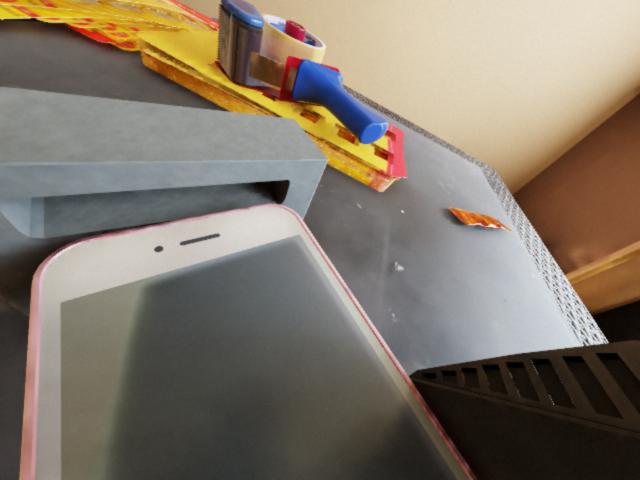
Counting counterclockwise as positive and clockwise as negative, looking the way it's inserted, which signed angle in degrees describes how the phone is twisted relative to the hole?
4°
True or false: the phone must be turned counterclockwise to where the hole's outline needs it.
False
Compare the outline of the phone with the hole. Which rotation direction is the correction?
Clockwise
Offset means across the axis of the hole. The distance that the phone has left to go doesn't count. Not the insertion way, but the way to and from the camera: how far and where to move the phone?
6.9 mm closer to the camera
